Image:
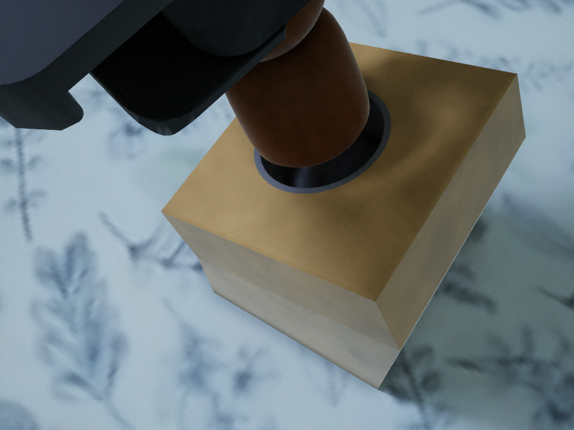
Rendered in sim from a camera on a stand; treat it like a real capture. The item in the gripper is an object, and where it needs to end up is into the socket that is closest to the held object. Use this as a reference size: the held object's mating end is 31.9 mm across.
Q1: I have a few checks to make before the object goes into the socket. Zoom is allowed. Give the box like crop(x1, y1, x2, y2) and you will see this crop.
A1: crop(230, 0, 470, 240)
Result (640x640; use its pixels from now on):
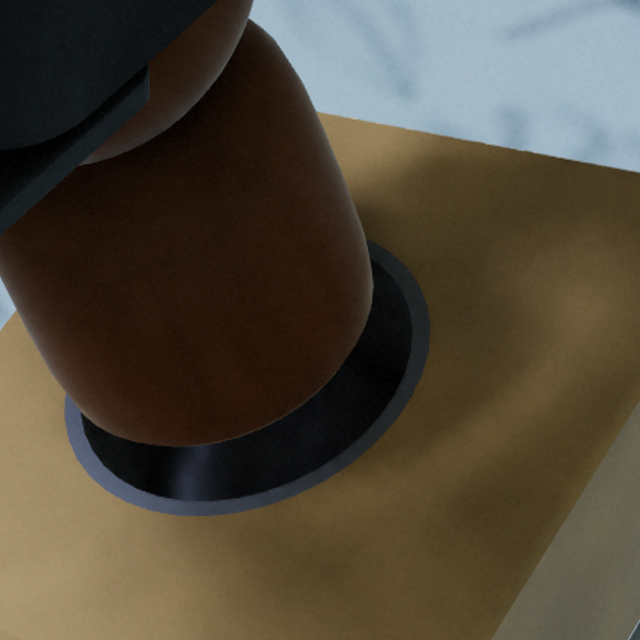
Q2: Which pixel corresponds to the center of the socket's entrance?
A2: (242, 363)
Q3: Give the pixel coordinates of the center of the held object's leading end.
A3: (220, 331)
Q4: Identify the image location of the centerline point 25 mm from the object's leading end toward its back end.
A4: (130, 137)
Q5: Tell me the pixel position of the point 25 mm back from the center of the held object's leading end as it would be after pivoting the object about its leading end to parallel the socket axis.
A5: (131, 137)
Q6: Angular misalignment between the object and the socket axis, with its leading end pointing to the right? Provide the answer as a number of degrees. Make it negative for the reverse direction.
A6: +0.3
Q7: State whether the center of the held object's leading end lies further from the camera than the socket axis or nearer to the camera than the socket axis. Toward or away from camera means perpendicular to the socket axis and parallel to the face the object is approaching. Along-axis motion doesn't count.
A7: Further
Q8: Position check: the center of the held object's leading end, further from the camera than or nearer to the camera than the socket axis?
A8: Further
